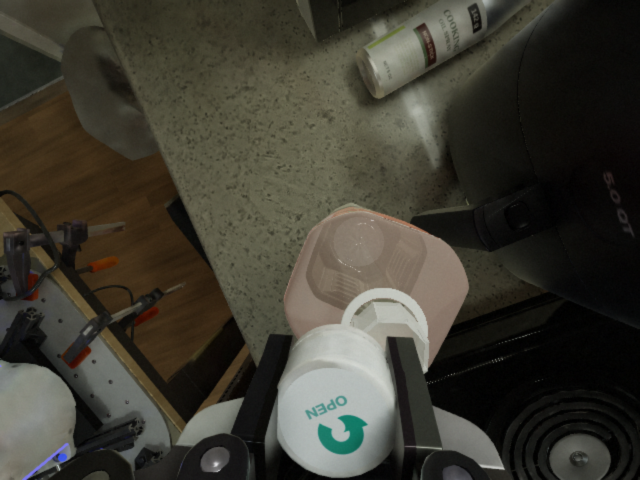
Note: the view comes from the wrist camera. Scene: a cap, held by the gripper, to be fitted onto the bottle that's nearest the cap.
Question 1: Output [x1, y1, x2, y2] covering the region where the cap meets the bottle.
[200, 190, 490, 480]
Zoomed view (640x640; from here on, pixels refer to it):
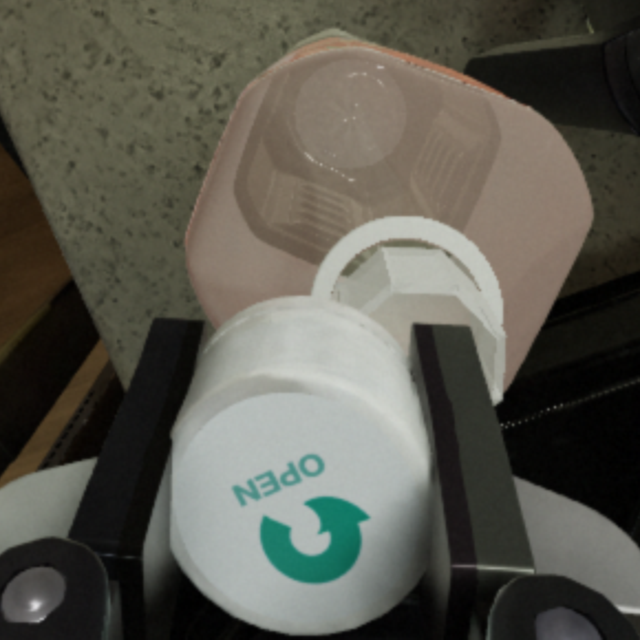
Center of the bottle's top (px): (421, 362)
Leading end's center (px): (304, 407)
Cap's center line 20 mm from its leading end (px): (301, 498)
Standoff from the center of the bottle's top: 10 mm
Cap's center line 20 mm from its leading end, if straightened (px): (299, 501)
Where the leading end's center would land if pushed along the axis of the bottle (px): (306, 374)
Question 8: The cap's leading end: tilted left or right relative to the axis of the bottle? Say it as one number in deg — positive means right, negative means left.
-1
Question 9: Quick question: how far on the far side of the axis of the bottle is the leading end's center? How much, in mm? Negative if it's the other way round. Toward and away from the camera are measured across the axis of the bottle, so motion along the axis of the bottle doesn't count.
1
